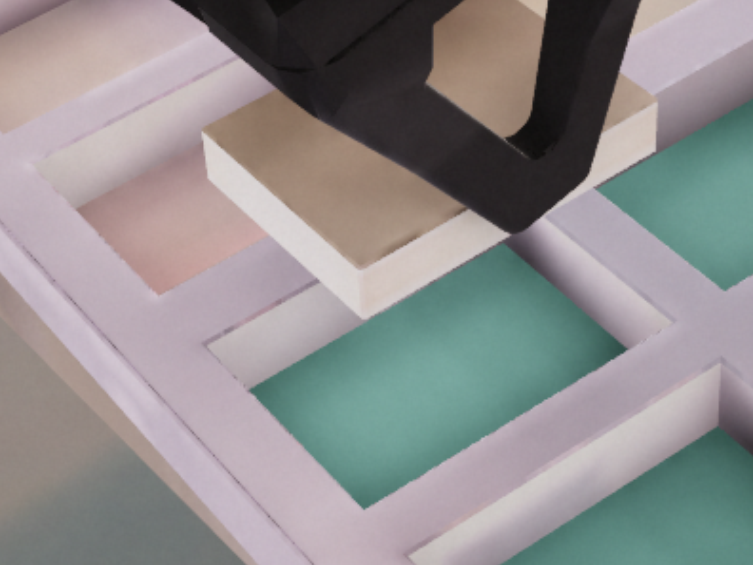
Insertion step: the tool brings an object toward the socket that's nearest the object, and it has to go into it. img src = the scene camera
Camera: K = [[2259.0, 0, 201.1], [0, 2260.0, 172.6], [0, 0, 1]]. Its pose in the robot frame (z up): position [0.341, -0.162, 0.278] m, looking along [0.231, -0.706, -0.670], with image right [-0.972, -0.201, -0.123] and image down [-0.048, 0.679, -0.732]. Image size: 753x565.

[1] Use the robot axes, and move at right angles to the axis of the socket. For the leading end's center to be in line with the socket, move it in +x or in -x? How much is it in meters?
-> -x, 0.0006 m
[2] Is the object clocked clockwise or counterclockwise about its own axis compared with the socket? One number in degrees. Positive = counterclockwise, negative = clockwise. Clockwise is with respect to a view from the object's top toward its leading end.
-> 1
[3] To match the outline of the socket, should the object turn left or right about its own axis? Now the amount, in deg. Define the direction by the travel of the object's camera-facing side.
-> left, 1°
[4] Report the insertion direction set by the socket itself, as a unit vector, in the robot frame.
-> [0.00, 0.00, -1.00]
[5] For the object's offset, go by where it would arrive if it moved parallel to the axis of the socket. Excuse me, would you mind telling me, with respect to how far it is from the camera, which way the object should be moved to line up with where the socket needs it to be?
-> Nearer the camera
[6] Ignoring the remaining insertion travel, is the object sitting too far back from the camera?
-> Yes.
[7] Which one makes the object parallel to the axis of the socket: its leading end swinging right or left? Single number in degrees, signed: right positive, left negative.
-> 1
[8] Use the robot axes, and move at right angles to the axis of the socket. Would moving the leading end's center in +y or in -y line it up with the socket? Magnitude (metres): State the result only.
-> +y, 0.0082 m
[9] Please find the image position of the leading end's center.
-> (430, 165)
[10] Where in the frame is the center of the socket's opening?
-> (436, 333)
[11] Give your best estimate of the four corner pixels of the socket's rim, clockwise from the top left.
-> (203, 344), (500, 177), (675, 321), (363, 512)
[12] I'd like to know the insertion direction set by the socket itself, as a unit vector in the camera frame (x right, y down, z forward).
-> [0.12, 0.73, 0.67]
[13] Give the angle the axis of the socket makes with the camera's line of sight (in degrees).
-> 43°
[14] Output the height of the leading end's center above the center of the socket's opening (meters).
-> 0.0263 m
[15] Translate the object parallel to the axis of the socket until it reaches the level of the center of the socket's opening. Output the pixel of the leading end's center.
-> (439, 293)
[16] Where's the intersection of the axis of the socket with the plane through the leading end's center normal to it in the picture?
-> (426, 205)
